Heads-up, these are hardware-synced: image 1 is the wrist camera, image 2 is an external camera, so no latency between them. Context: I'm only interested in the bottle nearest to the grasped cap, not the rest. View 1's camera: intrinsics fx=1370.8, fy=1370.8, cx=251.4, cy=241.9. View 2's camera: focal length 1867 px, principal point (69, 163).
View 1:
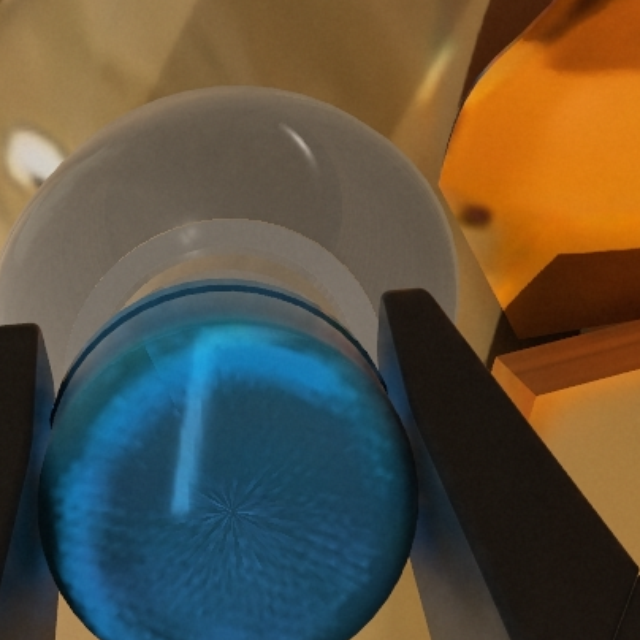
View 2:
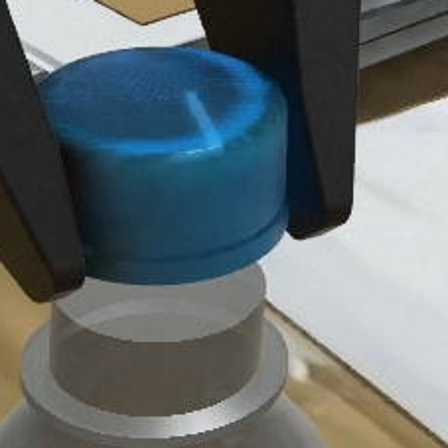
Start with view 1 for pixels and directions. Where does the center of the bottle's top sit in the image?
(224, 400)

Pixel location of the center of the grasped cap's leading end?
(223, 449)

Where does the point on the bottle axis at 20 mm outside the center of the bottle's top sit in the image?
(235, 466)

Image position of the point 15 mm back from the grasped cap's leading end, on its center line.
(232, 506)

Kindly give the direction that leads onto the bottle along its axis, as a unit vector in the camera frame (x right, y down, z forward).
[-0.06, -0.16, 0.99]

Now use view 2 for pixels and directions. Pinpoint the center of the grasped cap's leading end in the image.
(155, 216)

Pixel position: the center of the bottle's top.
(158, 282)

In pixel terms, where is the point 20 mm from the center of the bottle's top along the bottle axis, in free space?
(157, 137)

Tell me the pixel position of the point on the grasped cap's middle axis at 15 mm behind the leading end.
(153, 105)

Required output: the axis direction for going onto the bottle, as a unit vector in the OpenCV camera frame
[0.03, 0.88, 0.47]

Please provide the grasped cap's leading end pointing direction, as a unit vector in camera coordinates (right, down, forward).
[0.04, 0.88, 0.47]

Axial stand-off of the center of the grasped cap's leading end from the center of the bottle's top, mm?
8.0 mm

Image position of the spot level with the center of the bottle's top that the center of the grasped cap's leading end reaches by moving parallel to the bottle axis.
(155, 272)

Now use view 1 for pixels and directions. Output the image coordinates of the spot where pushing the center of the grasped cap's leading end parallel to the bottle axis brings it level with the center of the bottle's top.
(219, 424)

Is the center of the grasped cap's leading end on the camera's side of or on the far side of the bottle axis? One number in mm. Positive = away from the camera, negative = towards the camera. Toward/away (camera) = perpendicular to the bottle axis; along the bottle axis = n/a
2.3
